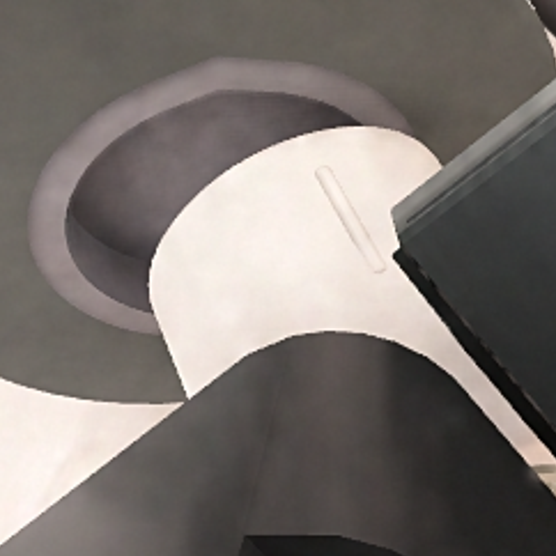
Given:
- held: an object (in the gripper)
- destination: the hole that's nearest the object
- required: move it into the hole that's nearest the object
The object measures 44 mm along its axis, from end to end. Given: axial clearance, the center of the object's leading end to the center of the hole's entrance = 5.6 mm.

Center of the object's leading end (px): (298, 242)
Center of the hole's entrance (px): (232, 219)
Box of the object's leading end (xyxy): [146, 121, 440, 341]
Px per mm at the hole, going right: 7.5
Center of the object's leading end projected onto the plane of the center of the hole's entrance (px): (289, 211)
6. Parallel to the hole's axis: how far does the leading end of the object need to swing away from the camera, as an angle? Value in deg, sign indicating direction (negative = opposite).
3
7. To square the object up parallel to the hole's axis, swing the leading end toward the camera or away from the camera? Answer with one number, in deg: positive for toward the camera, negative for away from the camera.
-3
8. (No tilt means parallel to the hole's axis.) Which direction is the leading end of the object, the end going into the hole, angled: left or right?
left
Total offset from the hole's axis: 8 mm
